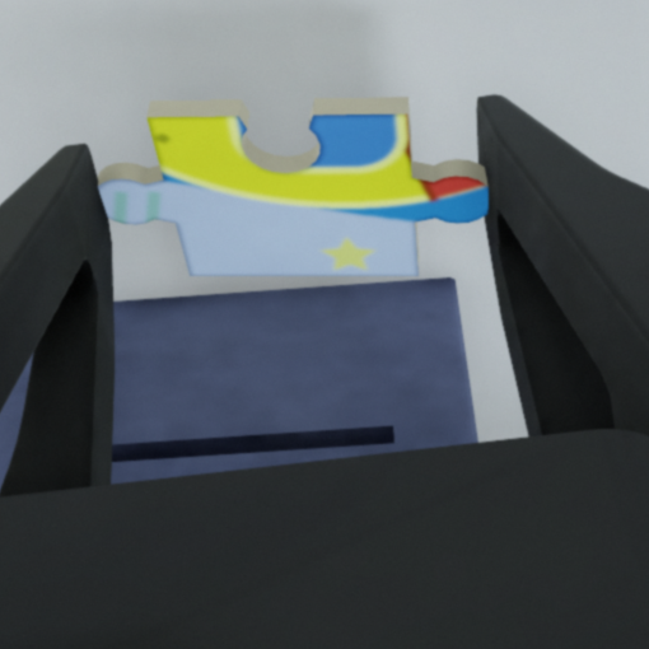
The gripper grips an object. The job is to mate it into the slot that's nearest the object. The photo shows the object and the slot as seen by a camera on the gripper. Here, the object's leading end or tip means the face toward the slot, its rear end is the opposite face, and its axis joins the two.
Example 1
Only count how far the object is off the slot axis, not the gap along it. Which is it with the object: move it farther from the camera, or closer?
Move it farther from the camera, 2.2 mm.
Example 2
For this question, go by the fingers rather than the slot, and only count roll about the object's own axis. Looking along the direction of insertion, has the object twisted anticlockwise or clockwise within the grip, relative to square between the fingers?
clockwise
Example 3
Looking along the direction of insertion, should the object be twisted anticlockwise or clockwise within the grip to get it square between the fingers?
anticlockwise
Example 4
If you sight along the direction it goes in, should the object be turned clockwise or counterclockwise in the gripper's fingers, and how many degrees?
Counterclockwise, 9 degrees
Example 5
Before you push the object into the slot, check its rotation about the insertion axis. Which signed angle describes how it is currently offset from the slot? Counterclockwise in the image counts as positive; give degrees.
-6°
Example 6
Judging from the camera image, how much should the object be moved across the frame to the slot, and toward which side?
14.1 mm toward the left
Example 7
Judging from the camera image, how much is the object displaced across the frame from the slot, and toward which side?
14.1 mm toward the right
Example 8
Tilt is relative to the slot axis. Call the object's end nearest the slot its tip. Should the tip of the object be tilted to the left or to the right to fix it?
The tip should be tilted to the left.
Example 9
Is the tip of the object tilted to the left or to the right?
The tip is tilted to the right.
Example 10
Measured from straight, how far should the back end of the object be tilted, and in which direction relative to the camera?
12°, away from the camera
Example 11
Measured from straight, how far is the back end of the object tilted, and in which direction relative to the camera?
12°, toward the camera
